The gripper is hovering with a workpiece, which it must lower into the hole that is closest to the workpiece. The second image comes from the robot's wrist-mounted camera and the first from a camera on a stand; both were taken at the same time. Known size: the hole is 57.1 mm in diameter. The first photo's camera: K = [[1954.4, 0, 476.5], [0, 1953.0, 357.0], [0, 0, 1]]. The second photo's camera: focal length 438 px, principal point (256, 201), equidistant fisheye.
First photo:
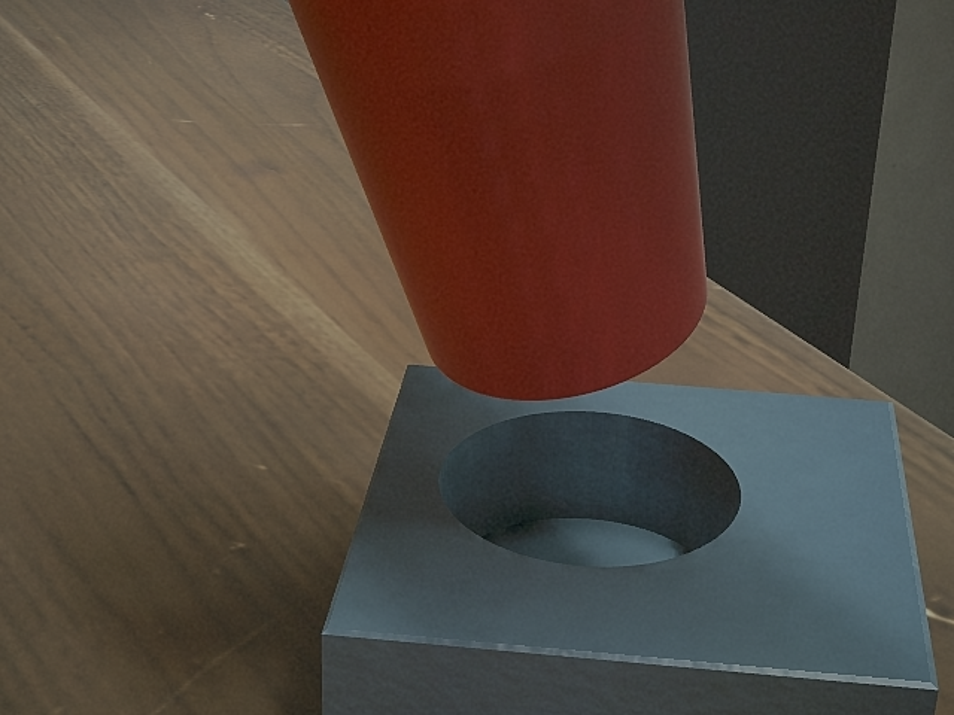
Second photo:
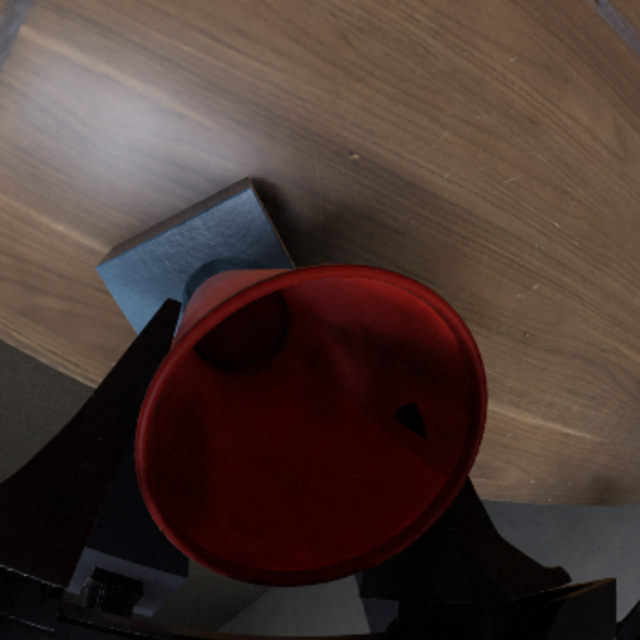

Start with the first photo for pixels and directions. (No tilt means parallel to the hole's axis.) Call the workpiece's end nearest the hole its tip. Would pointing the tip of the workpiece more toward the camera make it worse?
No
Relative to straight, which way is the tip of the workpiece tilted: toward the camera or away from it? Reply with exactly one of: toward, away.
away
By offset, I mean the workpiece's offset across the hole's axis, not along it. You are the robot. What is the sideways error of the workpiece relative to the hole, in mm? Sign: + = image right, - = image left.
-6.2 mm
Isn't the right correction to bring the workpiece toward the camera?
No
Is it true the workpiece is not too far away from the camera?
Yes
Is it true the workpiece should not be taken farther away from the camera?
No
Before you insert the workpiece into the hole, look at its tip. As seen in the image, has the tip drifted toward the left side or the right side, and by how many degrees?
The right side, 13 degrees
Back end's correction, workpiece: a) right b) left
a
